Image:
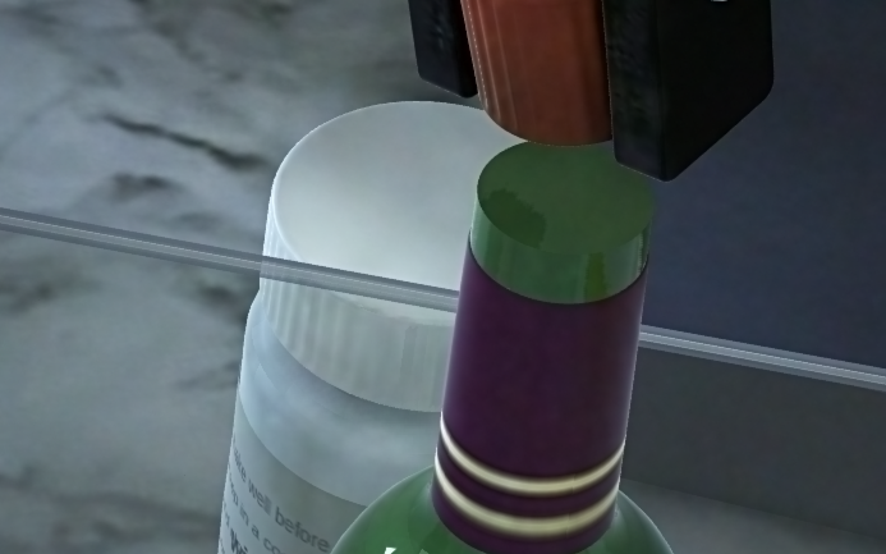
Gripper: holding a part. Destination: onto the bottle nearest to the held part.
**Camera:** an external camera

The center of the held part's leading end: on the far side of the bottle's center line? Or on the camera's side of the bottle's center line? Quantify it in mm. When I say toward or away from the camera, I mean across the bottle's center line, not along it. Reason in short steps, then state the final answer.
Bottom at (583, 76), bottle at (565, 195)
Gap along the axis ≈ 19.5 mm
Pushed straight on, it lands at (564, 207)
Its miss has a component of 11.7 px towards the camera
Scale that way ≈ 5.64 px/mm
Offset = 11.7 / 5.64 = 2.1 mm
Answer: 2.1 mm to the camera's side

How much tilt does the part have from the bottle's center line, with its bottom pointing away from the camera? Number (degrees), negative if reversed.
3

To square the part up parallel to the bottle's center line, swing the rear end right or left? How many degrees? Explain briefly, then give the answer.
Bottom at (583, 76)
10 mm back along its center line: (571, 8)
If it were straight, that would be at (593, 6)
The difference has a component of 20.9 px left
At about 9.03 px/mm, that's 20.9 / 9.03 = 2.3 mm
Its rear end leans asin(2.3 / 10) = 13° that way, so its bottom points right
Answer: 13° right
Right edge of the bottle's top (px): (655, 208)
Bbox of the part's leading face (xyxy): [478, 6, 689, 148]
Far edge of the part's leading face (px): (591, 5)
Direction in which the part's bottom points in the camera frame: [0.14, 0.70, 0.70]
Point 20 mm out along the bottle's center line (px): (584, 60)
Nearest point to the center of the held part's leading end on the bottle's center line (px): (584, 64)
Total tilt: 14°
